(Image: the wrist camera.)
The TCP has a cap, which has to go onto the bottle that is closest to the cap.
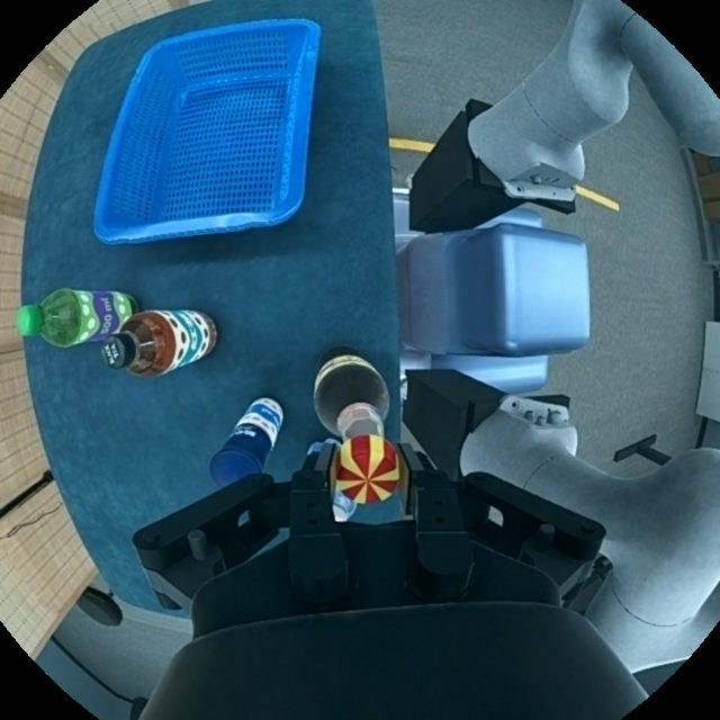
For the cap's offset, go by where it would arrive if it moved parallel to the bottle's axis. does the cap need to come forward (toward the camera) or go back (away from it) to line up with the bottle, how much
forward, 1.6 mm
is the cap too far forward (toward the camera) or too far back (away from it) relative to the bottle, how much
too far back, 1.6 mm
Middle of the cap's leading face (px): (366, 461)
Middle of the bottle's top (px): (363, 436)
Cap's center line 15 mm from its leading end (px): (367, 477)
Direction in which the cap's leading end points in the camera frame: [-0.01, -0.19, 0.98]
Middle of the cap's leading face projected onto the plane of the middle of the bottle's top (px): (360, 439)
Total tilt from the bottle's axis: 7°
